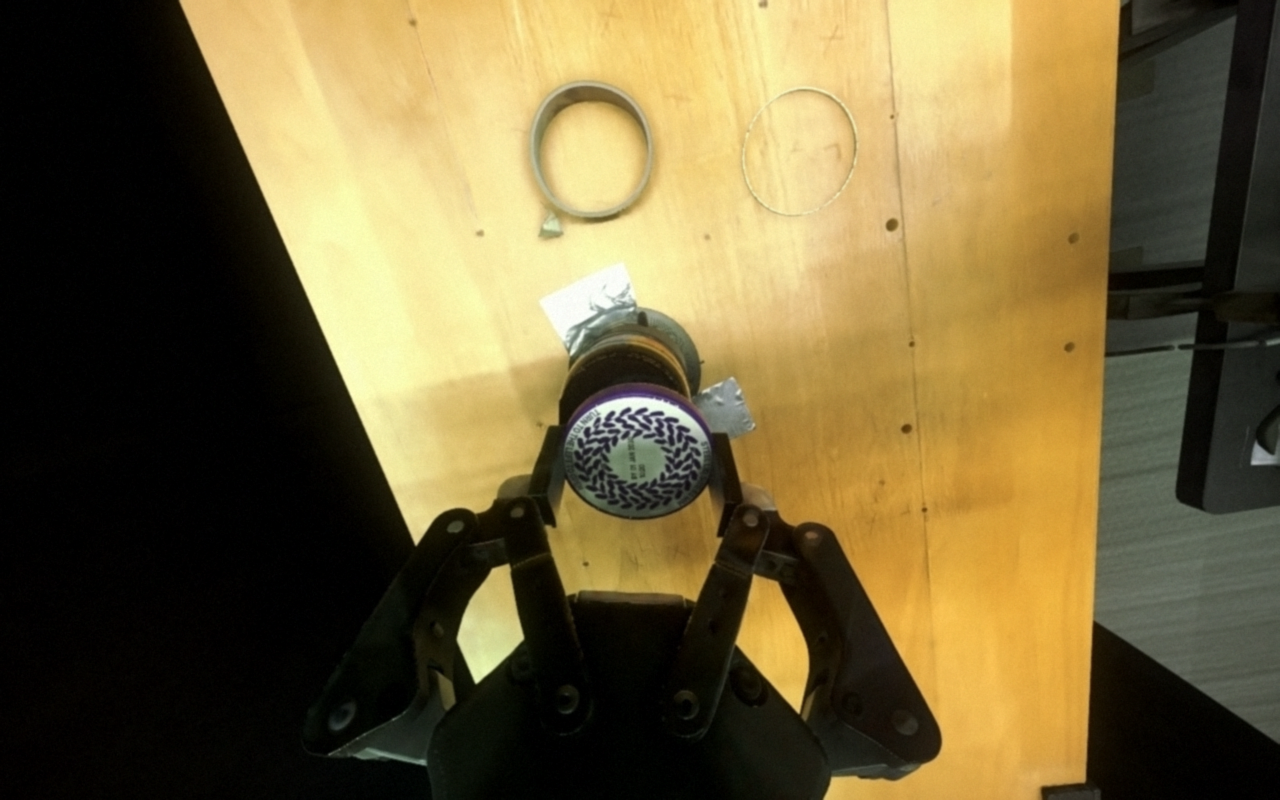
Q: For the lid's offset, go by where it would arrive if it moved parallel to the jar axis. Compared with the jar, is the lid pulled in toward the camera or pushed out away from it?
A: Pushed out
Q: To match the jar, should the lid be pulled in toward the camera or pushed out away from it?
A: Pulled in
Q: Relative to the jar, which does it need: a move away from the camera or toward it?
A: toward
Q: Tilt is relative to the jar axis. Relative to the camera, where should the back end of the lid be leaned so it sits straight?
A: Toward the camera
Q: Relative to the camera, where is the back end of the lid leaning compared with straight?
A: Away from the camera
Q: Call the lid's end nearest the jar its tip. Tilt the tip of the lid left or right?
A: Right
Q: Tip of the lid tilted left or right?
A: Left
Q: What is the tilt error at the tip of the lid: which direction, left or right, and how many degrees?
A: Left, 2.2°
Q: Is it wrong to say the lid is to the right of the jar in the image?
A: No
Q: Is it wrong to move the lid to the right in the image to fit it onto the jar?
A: Yes
